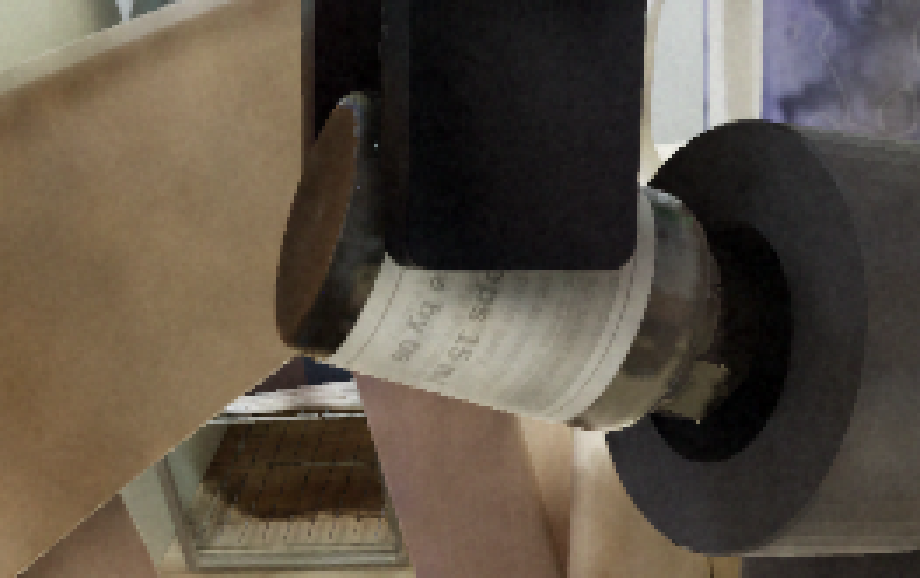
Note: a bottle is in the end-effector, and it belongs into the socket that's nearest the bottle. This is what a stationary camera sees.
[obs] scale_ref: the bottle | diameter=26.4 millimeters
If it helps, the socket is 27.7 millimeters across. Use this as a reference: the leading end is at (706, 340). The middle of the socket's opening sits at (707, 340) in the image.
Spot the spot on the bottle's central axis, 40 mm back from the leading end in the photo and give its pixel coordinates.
(371, 235)

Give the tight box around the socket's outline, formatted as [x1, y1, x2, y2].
[637, 217, 792, 463]

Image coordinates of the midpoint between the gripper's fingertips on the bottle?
(445, 267)

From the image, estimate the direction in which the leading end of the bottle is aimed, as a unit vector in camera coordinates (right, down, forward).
[0.92, 0.22, 0.33]

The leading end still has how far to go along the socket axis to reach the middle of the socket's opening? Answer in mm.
2 mm

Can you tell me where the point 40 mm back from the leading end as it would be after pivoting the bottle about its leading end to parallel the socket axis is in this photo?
(363, 321)

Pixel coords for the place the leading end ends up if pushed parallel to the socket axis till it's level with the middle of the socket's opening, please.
(724, 341)

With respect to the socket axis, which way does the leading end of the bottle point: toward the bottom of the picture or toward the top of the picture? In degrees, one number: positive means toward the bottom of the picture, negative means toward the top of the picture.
12.0

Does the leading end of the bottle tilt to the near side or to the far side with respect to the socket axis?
Near side

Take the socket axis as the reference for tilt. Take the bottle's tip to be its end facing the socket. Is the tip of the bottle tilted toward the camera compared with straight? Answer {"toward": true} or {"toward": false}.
{"toward": true}

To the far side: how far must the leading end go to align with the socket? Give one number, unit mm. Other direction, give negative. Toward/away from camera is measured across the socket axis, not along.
3

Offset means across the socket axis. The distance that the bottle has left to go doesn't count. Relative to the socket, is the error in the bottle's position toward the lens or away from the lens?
Toward the lens

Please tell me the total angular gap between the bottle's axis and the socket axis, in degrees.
12.2 degrees
